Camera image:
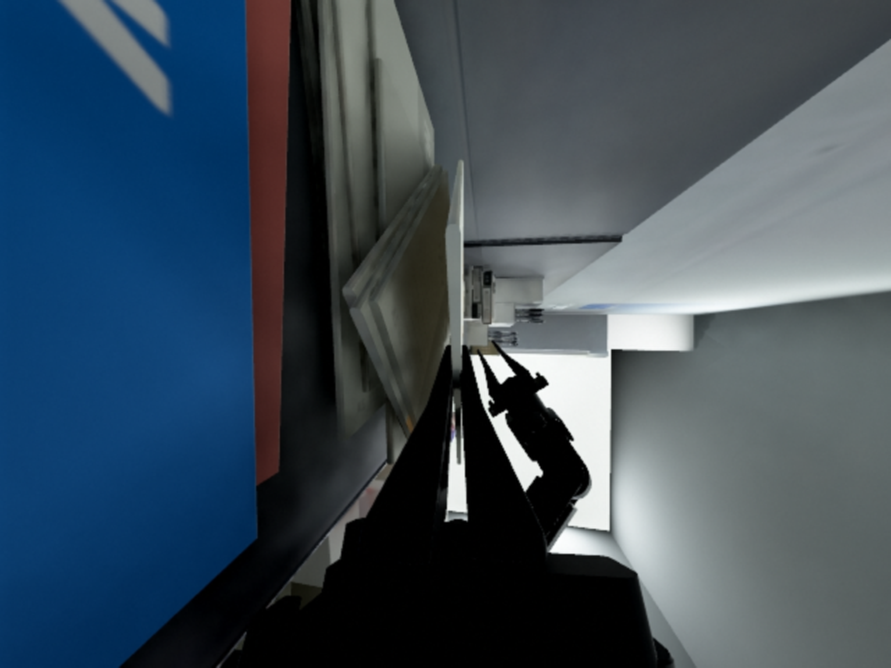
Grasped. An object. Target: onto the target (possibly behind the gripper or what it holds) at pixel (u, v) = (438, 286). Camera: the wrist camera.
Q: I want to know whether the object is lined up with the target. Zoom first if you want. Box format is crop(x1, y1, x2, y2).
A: crop(170, 20, 640, 490)
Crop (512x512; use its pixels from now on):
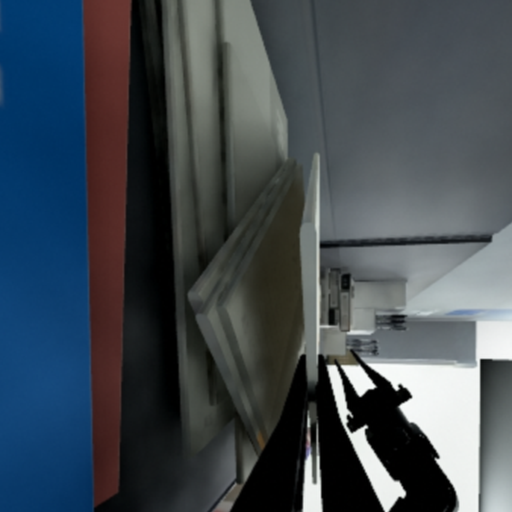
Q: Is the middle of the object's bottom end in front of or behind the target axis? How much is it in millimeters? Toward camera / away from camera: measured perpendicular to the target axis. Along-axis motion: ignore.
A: Hard to tell from this view: probably between 24.0 mm in front and 0.0 mm. A closer look or another angle would help.
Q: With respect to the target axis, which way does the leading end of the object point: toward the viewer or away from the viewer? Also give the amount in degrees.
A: Toward, 5°
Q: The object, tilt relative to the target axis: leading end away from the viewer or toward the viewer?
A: Toward
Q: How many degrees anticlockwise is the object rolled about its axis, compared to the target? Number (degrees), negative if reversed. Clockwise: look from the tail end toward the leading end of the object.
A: -5
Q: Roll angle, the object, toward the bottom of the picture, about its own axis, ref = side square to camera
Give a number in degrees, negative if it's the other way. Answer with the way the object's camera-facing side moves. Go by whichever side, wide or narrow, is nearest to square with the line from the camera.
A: 27
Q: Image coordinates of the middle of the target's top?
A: (292, 290)
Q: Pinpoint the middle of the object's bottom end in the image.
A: (313, 287)
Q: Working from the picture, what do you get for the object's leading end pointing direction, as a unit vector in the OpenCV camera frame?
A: [-1.00, 0.01, 0.08]
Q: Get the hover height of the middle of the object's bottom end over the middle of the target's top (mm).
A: 15.1 mm
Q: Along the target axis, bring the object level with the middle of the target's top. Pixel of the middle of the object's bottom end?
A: (291, 288)
